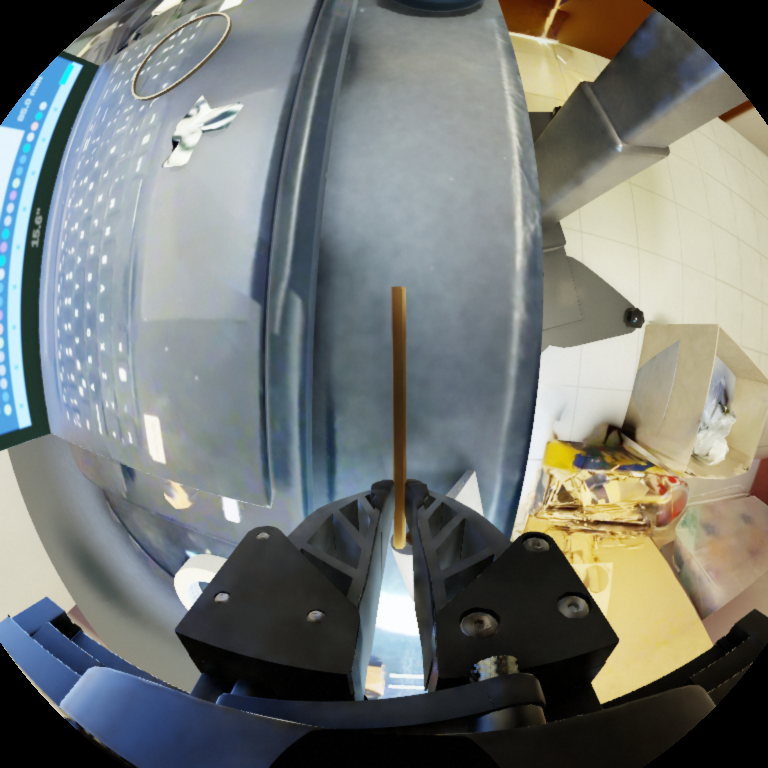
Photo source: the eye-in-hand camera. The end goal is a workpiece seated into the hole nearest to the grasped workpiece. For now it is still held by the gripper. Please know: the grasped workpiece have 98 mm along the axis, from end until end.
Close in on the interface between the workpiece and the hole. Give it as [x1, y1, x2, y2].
[350, 460, 470, 580]
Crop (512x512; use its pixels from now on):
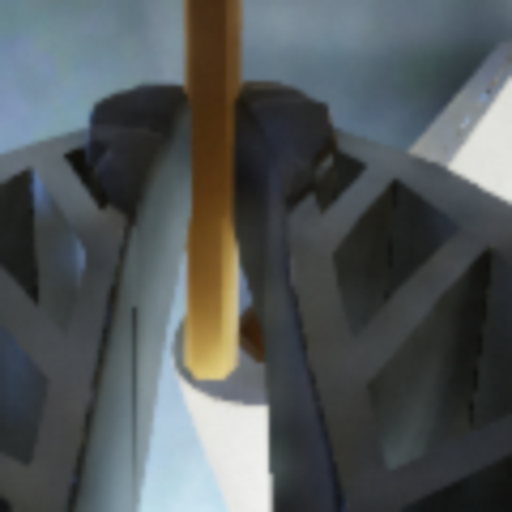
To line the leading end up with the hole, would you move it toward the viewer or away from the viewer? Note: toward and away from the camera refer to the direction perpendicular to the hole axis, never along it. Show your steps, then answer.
Leading end at [211, 365], hole at [290, 322]
Gap along the axis ≈ 2.8 mm
Pushed straight in, it lands at [218, 386]
Its miss has a component of 38.1 px toward the viewer
Scale that way ≈ 6.1 px/mm
Offset = 38.1 / 6.1 = 6.2 mm
Answer: away
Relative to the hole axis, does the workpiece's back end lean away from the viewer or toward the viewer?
toward
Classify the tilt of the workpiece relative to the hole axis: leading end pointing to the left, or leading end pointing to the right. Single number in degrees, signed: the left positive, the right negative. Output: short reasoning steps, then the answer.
Leading end at [211, 365]
30 mm back along its center line: [212, 98]
If it were straight, that would be at [121, 107]
The difference has a component of 89.9 px to the right
At about 11.73 px/mm, that's 89.9 / 11.73 = 7.7 mm
Its back end leans asin(7.7 / 30) = 15° that way, so its leading end points to the left
Answer: 15
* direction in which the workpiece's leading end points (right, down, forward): [0.02, 0.98, 0.20]
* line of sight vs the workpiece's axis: 50°
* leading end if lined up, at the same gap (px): [284, 302]
